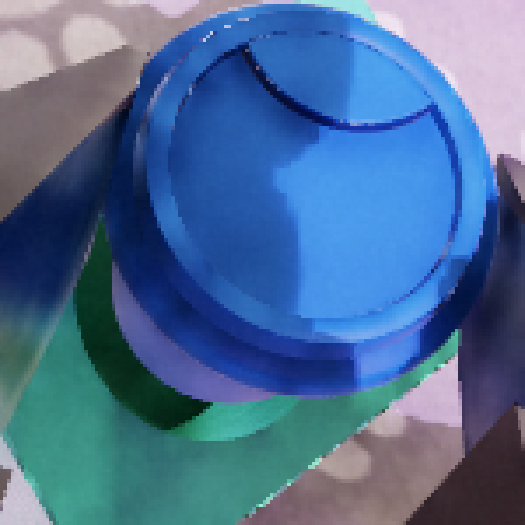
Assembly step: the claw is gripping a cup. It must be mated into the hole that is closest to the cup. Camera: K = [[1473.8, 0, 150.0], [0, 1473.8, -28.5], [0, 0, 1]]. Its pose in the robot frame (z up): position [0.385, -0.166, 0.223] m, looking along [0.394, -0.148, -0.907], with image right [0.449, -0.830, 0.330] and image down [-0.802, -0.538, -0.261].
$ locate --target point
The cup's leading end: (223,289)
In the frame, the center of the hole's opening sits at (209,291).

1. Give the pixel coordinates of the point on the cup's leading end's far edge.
(329,267)
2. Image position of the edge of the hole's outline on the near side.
(75,315)
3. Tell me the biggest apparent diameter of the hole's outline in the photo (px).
289
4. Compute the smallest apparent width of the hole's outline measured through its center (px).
261
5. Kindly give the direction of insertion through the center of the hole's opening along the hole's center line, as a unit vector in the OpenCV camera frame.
[-0.33, 0.26, 0.91]
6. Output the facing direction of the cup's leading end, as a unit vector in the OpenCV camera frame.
[-0.15, 0.44, 0.88]
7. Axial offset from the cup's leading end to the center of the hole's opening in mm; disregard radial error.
5 mm
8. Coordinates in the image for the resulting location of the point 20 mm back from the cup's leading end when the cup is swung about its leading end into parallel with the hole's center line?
(294,277)
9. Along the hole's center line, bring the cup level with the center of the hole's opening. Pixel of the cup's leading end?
(209,292)
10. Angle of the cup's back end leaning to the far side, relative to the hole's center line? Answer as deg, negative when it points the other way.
-8
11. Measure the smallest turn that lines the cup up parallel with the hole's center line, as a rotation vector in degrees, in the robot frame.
[14, -4, 0]
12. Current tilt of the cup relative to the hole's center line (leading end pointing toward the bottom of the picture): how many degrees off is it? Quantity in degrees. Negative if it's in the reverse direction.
12
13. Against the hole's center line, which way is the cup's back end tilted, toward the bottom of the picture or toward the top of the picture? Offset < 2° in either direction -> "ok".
Up
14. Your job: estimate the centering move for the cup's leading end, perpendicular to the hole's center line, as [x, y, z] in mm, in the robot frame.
[0.1, 0.0, 0.0]
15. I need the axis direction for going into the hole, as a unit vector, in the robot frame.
[0.00, 0.00, -1.00]
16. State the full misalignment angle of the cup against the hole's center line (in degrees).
15
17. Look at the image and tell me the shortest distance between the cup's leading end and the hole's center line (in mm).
0
